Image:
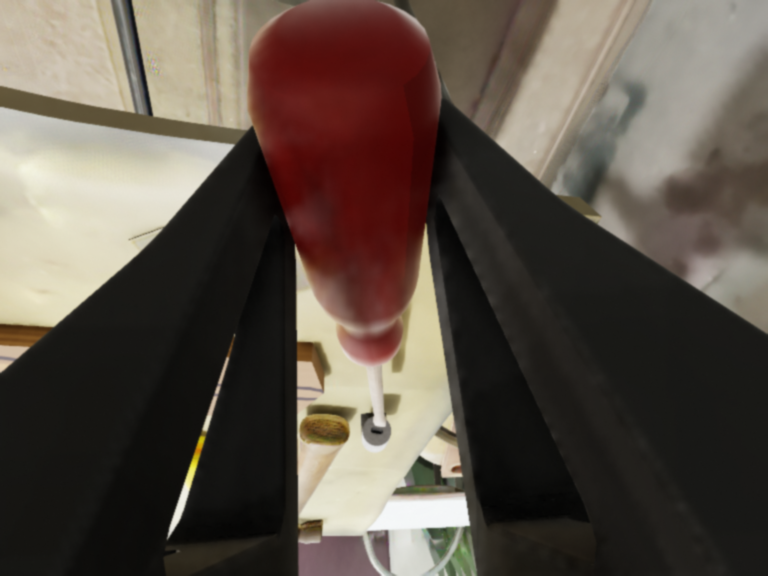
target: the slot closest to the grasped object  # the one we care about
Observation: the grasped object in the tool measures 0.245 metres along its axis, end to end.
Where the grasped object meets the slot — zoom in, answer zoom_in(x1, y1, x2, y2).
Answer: zoom_in(320, 390, 420, 490)
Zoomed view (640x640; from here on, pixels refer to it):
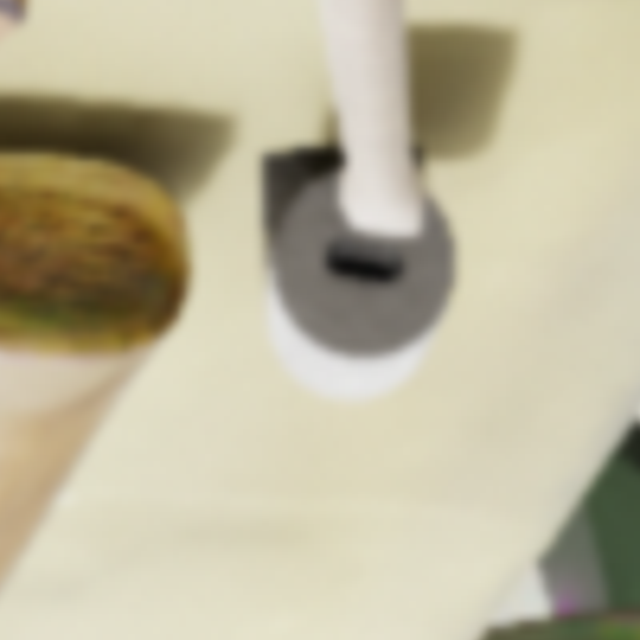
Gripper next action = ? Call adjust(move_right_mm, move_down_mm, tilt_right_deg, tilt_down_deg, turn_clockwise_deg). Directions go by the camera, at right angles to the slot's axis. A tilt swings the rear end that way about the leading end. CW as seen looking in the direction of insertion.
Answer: adjust(-0.6, -2.6, 4, -1, 0)
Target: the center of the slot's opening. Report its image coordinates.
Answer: (364, 260)
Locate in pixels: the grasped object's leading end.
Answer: (385, 227)
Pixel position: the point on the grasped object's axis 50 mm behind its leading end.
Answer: (374, 118)
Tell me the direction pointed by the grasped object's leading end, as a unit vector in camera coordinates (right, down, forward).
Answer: [0.01, 0.48, 0.87]
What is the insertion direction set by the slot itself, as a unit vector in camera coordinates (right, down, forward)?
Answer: [-0.07, 0.50, 0.86]
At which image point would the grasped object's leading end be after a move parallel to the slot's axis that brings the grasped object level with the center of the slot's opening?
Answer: (369, 284)
